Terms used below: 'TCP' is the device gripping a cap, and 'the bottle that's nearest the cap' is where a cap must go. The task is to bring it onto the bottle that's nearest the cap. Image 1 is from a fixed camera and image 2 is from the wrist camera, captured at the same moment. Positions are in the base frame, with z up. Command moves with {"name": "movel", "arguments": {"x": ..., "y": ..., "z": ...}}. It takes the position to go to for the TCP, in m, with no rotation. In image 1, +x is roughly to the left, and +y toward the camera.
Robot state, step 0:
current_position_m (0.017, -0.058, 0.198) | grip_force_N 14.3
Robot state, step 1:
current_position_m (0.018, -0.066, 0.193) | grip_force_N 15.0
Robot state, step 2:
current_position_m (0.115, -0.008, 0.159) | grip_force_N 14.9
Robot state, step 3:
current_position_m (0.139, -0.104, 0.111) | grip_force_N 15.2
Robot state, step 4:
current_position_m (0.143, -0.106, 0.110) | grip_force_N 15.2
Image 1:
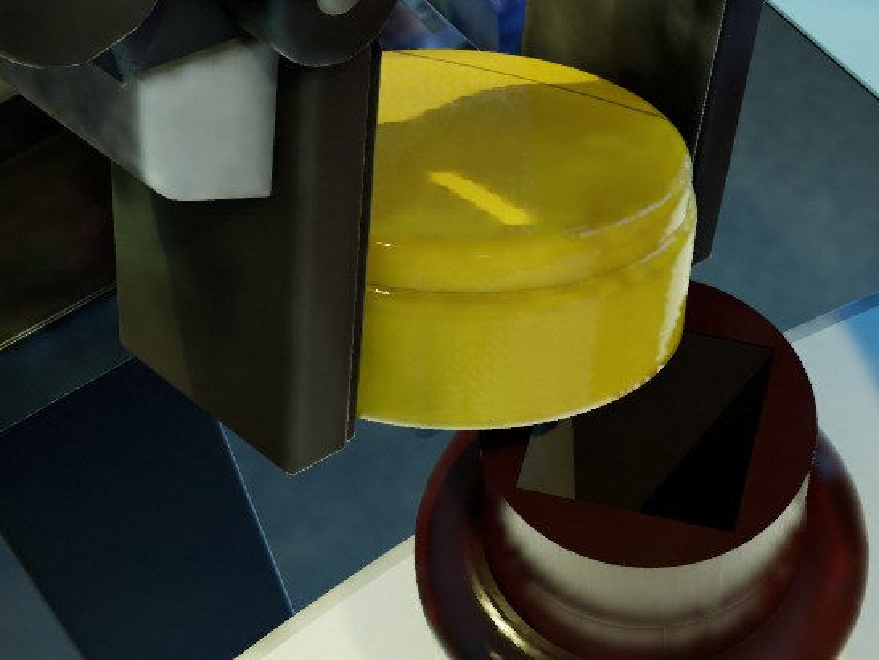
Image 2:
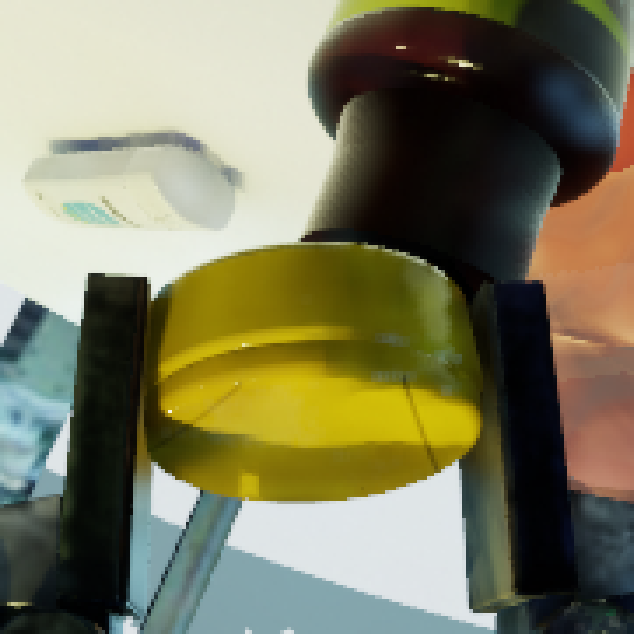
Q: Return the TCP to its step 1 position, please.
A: {"name": "movel", "arguments": {"x": 0.018, "y": -0.066, "z": 0.193}}
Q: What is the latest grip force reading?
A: 15.2 N
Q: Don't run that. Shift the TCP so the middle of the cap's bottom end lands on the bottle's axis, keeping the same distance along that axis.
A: {"name": "movel", "arguments": {"x": 0.126, "y": -0.103, "z": 0.110}}
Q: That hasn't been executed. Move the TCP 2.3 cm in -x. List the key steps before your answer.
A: Now at (0.143, -0.106, 0.110)
Move by (-0.023, 0.000, 0.000)
x: 0.143 - 0.023 = 0.120
y: -0.106 + 0.000 = -0.106
z: 0.110 + 0.000 = 0.110
So: {"name": "movel", "arguments": {"x": 0.120, "y": -0.106, "z": 0.110}}
